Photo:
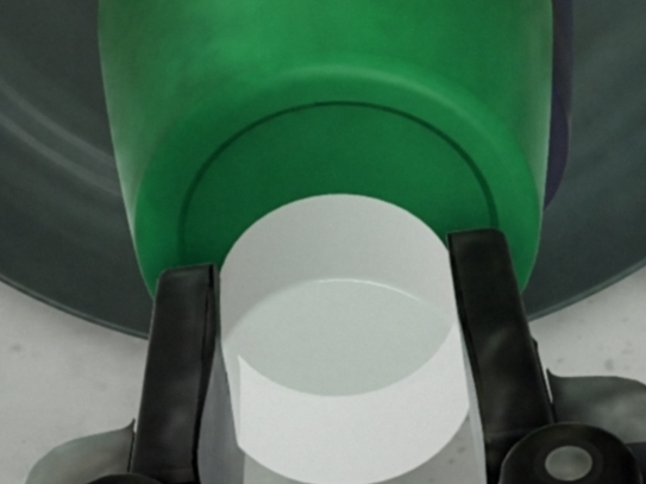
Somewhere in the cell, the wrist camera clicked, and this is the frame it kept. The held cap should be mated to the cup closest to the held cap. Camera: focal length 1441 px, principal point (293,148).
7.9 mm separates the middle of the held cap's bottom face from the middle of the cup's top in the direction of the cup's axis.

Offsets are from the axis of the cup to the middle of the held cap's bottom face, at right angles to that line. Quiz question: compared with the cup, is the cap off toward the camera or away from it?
Away from it

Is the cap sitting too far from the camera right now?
Yes
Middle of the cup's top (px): (337,240)
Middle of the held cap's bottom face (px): (337,299)
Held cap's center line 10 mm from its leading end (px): (340,347)
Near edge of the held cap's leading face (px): (331,194)
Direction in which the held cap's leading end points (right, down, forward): [-0.01, -0.47, 0.88]
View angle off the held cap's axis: 34.0 deg
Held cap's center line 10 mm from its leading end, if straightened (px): (340,348)
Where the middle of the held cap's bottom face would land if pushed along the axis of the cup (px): (335,263)
